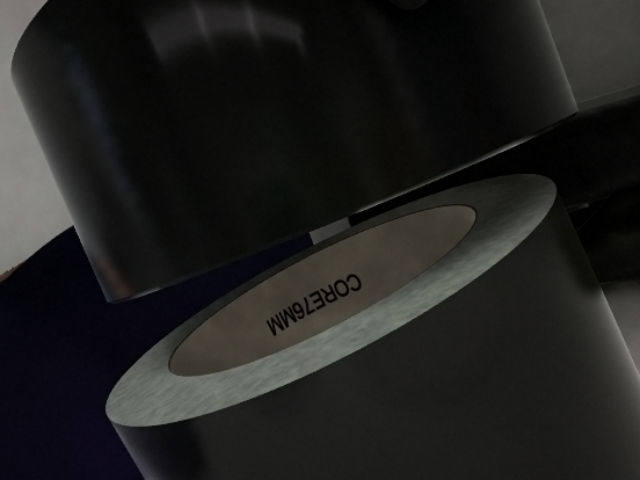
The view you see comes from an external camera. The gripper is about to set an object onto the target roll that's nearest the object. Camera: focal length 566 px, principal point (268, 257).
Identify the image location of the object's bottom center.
(329, 212)
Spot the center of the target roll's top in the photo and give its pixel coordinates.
(315, 281)
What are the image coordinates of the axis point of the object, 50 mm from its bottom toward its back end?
(252, 19)
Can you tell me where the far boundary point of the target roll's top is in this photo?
(305, 248)
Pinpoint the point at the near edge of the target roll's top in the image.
(338, 359)
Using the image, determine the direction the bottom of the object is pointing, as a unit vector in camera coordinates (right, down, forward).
[0.38, 0.92, 0.06]
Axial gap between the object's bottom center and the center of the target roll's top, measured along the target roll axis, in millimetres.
12 mm
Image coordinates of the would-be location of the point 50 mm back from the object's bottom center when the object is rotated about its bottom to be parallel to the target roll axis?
(233, 23)
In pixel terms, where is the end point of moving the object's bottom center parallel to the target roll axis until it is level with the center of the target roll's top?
(351, 255)
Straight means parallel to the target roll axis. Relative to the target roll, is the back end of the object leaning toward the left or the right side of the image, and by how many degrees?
Toward the right side, 5 degrees
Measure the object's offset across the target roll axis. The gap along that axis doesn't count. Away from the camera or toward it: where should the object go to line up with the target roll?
Toward it
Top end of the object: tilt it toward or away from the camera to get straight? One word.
toward
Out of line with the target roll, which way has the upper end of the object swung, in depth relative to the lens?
Away from the lens
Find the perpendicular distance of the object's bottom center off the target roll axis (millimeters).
13 mm
